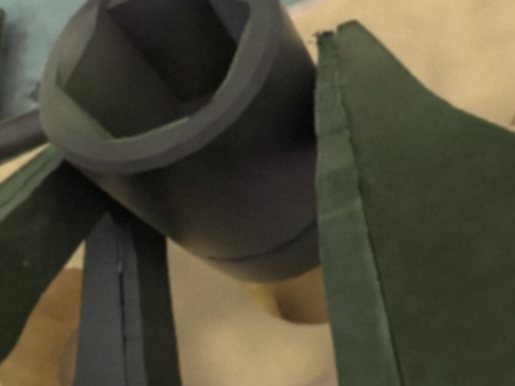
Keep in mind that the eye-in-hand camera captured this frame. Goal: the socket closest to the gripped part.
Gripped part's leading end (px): [273, 194]
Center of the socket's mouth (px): [320, 235]
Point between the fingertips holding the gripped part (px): [229, 106]
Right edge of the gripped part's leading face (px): [368, 172]
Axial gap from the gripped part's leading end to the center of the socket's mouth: 22.2 mm
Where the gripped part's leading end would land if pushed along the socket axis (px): [315, 245]
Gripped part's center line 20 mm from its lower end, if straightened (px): [219, 125]
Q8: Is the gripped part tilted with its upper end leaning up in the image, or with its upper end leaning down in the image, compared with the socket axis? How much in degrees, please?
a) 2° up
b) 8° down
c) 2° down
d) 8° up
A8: c
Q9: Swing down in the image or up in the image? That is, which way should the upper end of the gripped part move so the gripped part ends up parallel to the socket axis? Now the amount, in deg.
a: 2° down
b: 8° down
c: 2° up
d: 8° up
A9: c
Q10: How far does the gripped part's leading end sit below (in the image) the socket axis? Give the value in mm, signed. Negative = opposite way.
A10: 1.8
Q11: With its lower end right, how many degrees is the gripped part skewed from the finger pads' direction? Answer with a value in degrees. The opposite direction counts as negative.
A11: 0
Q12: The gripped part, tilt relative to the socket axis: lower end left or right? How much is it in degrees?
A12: 0°
